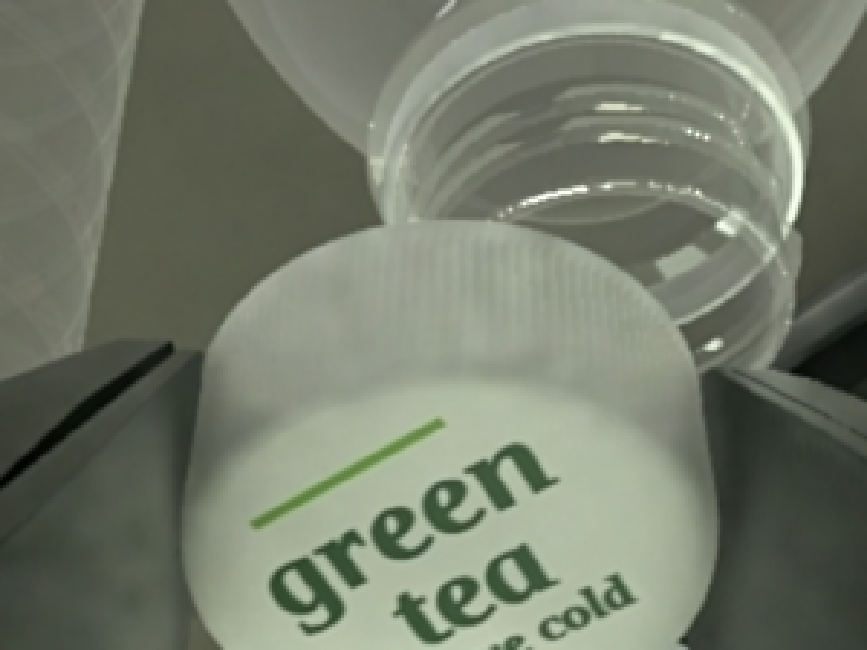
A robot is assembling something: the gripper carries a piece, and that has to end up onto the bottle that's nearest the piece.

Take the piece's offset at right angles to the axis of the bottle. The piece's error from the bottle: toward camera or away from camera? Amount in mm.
Toward camera, 3.2 mm.

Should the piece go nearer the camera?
No

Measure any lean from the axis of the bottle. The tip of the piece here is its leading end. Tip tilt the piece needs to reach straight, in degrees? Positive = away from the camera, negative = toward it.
-7°

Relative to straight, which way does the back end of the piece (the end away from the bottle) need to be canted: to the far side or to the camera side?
Far side

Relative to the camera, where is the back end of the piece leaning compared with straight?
Toward the camera

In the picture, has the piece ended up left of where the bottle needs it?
Yes
